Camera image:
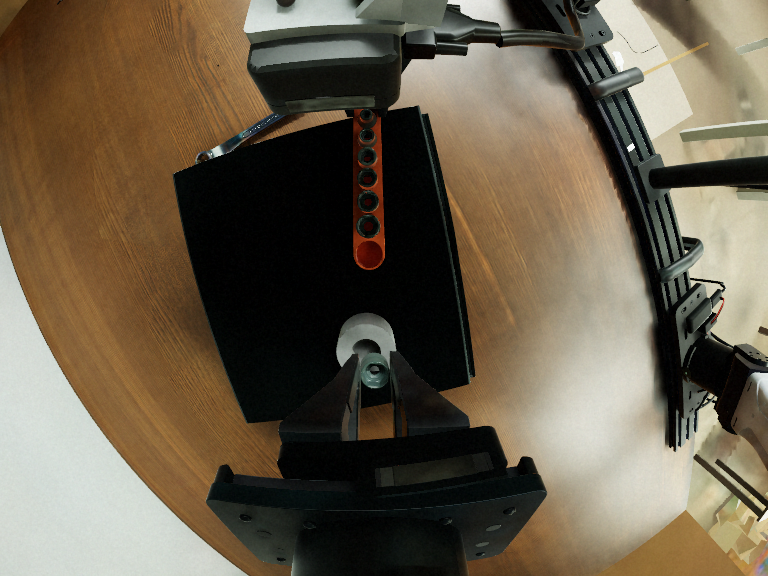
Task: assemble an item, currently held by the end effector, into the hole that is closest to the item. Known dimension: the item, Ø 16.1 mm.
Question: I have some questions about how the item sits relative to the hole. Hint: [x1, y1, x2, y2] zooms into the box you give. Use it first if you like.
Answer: [310, 330, 410, 430]
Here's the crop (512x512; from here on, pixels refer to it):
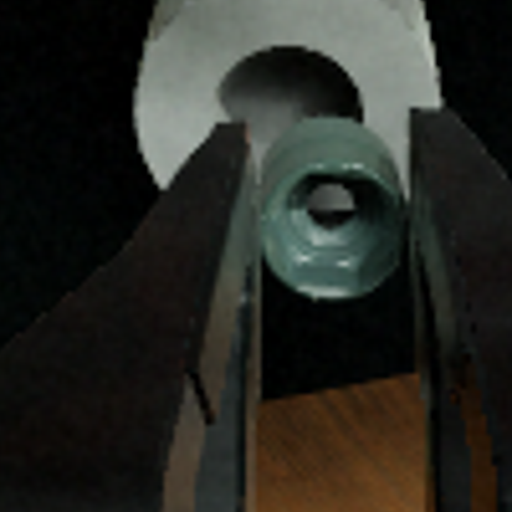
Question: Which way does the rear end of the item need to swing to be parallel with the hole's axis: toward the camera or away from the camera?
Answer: away
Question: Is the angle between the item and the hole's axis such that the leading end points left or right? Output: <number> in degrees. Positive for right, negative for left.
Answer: -1
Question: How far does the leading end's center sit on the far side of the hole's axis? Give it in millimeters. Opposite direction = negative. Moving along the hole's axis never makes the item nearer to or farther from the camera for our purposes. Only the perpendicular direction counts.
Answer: 2.3
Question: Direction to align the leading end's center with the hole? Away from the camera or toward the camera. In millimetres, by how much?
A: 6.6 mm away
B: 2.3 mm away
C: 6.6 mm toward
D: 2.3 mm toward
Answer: D
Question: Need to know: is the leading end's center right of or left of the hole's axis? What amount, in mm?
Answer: right, 4.7 mm
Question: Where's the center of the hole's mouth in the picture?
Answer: [287, 116]
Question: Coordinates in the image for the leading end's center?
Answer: [328, 183]
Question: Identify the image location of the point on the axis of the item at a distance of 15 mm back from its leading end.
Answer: [332, 221]
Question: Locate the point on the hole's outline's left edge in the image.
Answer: [211, 116]
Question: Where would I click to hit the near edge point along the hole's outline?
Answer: [286, 45]
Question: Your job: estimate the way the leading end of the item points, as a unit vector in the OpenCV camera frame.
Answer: [-0.06, -0.04, 1.00]
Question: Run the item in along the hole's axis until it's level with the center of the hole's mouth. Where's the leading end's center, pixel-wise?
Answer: [326, 133]
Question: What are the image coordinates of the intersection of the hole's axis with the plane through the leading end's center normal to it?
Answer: [286, 165]
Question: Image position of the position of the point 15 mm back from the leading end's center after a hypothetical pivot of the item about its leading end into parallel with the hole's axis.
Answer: [330, 242]
